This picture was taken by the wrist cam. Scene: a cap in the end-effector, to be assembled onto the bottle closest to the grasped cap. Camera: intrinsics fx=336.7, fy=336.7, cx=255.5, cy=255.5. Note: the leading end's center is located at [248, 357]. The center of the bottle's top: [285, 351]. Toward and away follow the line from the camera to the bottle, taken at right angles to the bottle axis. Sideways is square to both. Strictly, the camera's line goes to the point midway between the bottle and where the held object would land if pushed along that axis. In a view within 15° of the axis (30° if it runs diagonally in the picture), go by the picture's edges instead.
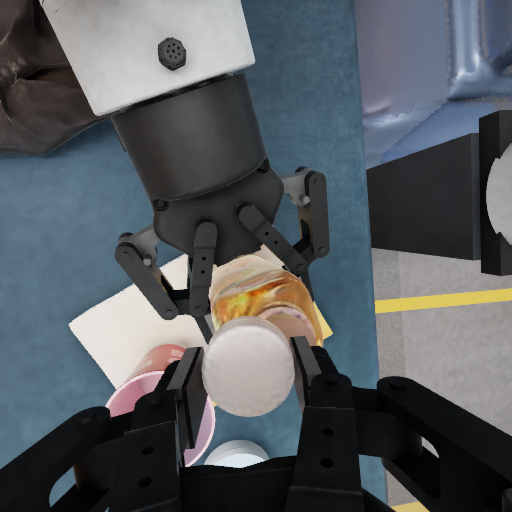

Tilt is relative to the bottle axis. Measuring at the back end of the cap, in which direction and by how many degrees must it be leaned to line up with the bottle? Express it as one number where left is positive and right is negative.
-7°
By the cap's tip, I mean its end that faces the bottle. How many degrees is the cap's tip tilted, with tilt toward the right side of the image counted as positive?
7°
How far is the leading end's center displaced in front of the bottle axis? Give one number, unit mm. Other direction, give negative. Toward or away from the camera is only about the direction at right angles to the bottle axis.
9
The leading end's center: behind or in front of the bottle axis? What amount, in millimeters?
In front, 9 mm
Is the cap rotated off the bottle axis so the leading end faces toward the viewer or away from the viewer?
Away
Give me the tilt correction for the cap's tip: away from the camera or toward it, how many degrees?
Toward the camera, 5°
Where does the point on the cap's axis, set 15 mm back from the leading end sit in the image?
[248, 370]
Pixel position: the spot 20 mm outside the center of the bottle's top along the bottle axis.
[297, 368]
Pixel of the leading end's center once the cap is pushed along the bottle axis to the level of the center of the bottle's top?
[247, 353]
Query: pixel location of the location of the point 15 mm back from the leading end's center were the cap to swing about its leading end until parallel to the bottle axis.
[253, 371]
